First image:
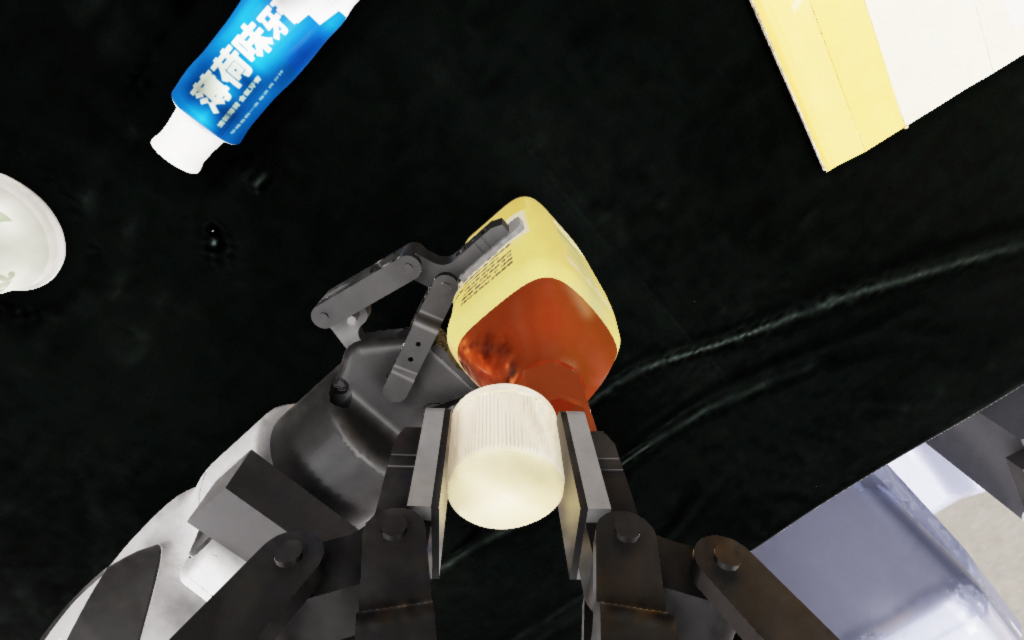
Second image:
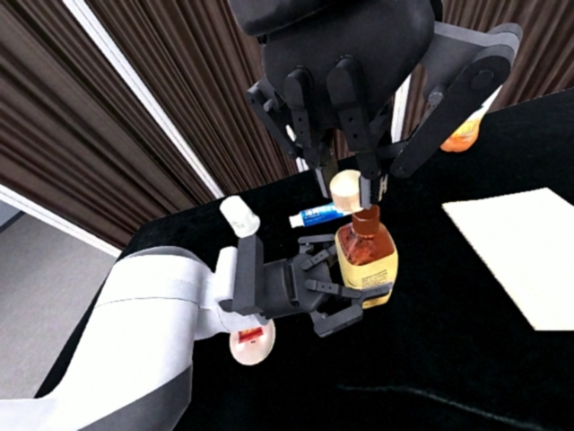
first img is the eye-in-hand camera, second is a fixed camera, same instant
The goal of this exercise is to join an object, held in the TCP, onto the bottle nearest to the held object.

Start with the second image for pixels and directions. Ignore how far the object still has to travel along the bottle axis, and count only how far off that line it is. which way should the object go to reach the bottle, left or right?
right
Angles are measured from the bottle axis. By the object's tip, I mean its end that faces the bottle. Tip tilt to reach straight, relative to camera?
7° toward the camera.
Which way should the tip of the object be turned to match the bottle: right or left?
Left
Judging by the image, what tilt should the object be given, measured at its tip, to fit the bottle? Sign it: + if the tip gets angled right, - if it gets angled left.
-4°
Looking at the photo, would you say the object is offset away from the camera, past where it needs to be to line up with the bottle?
Yes
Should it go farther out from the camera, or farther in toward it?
Farther in toward the camera, 10.5 mm.
